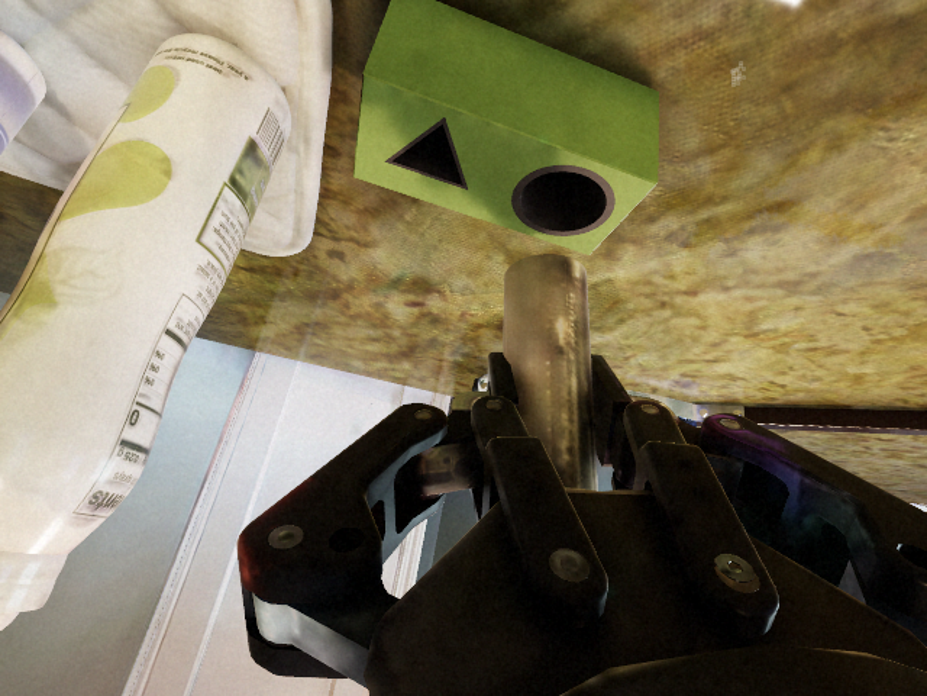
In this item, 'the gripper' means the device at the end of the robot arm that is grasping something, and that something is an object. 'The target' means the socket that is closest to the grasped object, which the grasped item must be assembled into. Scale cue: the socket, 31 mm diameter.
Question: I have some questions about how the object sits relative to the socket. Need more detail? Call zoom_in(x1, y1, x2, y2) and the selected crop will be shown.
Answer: zoom_in(360, 70, 780, 490)
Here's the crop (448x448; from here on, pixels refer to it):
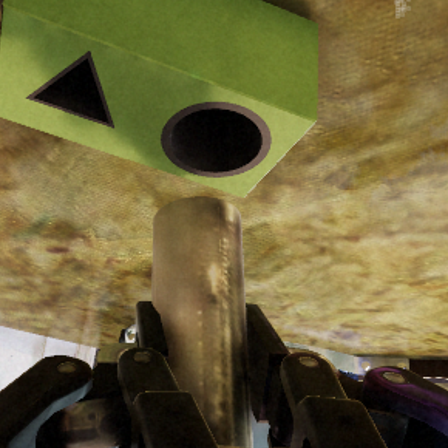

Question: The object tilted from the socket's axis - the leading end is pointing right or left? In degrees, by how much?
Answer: Left, 7.2°

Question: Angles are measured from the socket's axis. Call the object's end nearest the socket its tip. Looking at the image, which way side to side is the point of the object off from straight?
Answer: Left

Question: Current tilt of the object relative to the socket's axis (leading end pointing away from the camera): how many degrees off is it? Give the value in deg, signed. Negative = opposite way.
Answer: -3.6

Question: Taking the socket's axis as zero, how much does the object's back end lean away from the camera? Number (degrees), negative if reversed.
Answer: +3.6

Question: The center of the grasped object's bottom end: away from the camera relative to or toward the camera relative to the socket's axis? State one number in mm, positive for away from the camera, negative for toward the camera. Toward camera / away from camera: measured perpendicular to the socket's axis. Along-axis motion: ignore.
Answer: +12

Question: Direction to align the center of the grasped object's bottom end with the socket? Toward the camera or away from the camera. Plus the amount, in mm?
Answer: Toward, 12 mm
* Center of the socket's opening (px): (214, 143)
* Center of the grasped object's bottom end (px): (196, 219)
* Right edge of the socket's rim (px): (261, 146)
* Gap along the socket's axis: 23 mm
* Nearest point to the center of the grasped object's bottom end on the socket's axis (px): (208, 198)
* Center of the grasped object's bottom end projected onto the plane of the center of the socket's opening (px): (203, 166)
